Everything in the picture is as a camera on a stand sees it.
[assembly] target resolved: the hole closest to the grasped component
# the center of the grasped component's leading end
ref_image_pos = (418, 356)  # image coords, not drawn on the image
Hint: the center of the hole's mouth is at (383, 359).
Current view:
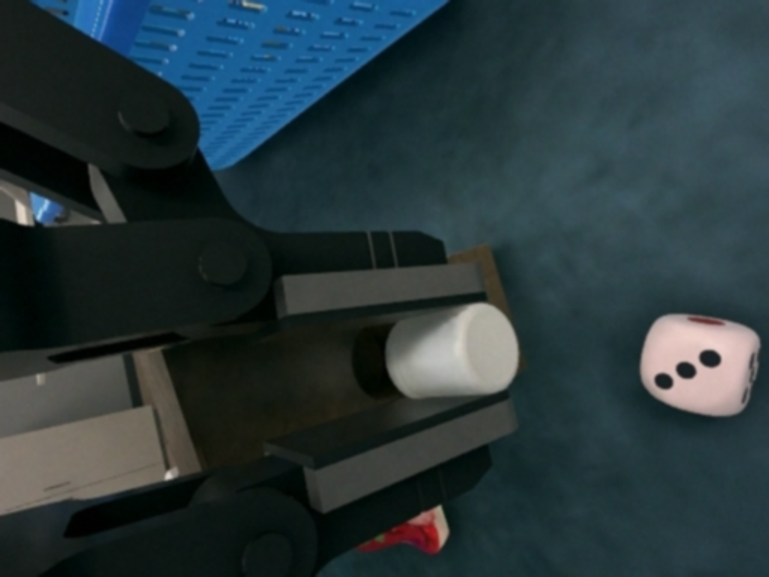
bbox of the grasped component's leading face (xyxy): [384, 315, 449, 399]
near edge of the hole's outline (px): (351, 362)
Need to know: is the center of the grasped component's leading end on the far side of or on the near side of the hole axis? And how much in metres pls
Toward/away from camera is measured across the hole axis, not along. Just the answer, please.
near side, 0.0035 m
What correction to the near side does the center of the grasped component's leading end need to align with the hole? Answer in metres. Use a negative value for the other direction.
-0.0035
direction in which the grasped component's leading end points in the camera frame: [-0.57, 0.21, 0.79]
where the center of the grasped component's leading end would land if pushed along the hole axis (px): (371, 361)
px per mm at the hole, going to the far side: 3.4
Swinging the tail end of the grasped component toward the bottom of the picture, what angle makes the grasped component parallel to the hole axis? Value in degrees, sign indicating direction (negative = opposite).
1
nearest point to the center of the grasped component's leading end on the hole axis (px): (431, 354)
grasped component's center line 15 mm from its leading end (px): (475, 349)
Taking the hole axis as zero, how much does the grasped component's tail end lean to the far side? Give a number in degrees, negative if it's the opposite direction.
-5
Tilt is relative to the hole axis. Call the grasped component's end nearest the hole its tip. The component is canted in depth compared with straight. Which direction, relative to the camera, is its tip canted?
Away from the camera
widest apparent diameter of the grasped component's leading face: 84 px
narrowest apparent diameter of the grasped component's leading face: 64 px
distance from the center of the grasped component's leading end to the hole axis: 0.0035 m
